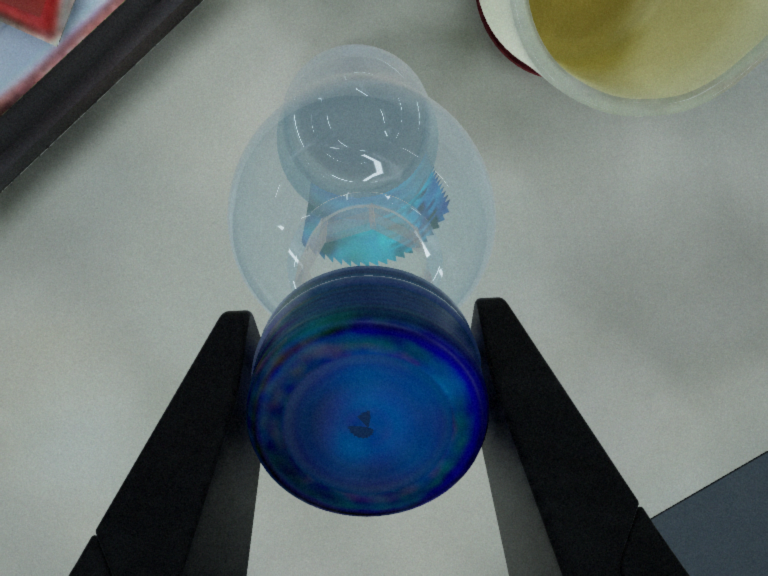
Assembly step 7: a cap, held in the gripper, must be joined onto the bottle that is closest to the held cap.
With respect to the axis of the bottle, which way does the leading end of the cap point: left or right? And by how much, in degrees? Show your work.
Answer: Leading end at (367,364)
10 mm back along its center line: (368,402)
If it were straight, that would be at (369,402)
The difference has a component of 1.4 px left
At about 7.39 px/mm, that's 1.4 / 7.39 = 0.2 mm
Its back end leans asin(0.2 / 10) = 1° that way, so its leading end points right
Final answer: Right, 1°
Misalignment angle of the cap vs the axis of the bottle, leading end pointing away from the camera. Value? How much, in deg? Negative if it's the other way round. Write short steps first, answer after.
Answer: If it were straight, the cap would be seen about 31° from end-on
It's seen about 31° from end-on
Its back end leans 31 - 31 = 0°
Final answer: 0
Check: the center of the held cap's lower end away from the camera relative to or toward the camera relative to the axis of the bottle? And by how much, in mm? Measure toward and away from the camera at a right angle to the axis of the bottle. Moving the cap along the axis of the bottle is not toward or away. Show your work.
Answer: Leading end at (367,364), bottle at (366,289)
Gap along the axis ≈ 31.3 mm
Pushed straight on, it lands at (363,280)
Its miss has a component of 9.0 px toward the camera
Scale that way ≈ 4.74 px/mm
Offset = 9.0 / 4.74 = 1.9 mm
Final answer: Toward, 1.9 mm
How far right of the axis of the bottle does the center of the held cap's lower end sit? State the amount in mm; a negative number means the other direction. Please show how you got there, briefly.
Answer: Leading end at (367,364), bottle at (366,289)
Gap along the axis ≈ 31.3 mm
Pushed straight on, it lands at (363,280)
Its miss has a component of 2.3 px left
Scale that way ≈ 5.18 px/mm
Offset = 2.3 / 5.18 = 0.4 mm
Final answer: -0.4
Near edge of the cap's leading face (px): (362,263)
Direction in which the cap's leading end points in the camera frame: [-0.03, -0.41, 0.91]
